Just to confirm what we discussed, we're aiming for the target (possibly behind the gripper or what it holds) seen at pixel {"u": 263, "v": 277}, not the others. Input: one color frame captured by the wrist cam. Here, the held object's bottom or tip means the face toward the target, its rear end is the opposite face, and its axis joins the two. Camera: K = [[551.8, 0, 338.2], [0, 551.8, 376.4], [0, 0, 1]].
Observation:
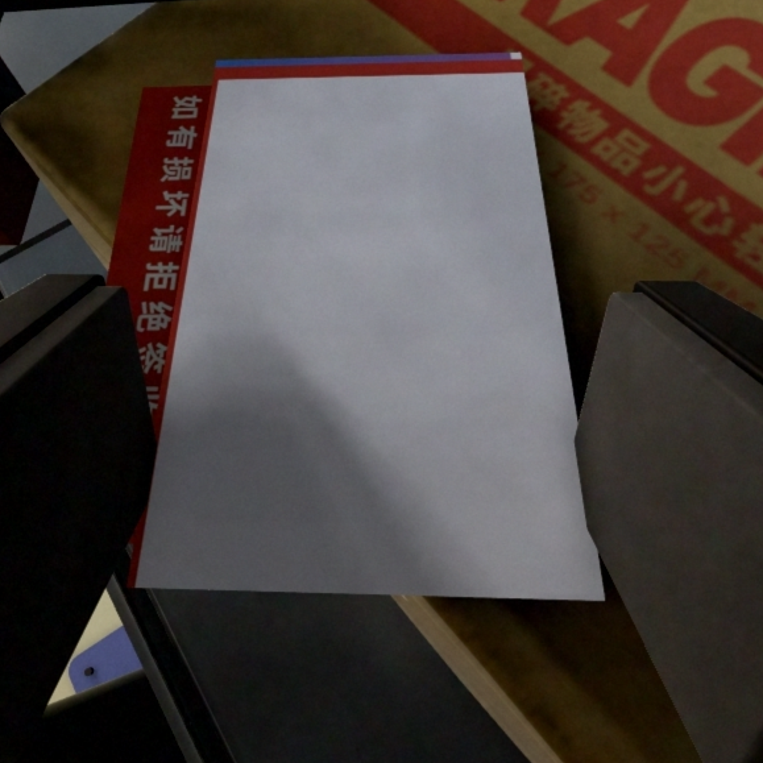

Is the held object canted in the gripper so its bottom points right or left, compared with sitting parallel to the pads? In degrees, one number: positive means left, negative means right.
-2

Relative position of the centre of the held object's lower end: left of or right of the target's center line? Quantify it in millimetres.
right, 15.7 mm

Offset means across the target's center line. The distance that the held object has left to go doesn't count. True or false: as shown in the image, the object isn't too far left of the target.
True

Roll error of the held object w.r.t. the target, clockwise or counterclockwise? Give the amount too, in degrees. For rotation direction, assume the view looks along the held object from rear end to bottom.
0°

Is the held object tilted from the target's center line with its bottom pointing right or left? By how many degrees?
left, 1°

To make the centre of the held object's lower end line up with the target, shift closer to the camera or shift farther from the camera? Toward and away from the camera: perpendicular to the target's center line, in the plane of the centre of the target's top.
farther

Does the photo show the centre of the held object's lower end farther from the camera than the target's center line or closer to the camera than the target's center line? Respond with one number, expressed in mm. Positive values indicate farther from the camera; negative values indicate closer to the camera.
-6.4

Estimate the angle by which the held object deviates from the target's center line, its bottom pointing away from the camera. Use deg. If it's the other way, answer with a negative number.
-4

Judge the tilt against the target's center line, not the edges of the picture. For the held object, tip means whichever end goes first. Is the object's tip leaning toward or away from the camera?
It's leaning toward the camera.

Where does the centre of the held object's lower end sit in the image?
(363, 265)

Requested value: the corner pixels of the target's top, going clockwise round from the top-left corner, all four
(141, 86), (420, 77), (439, 552), (54, 544)

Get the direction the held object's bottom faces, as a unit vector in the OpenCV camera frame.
[0.05, 0.40, 0.91]

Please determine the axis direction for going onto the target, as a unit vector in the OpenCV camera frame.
[0.06, 0.34, 0.94]

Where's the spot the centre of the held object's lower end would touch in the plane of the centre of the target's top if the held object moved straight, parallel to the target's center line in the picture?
(364, 293)

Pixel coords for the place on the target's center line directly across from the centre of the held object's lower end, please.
(253, 249)
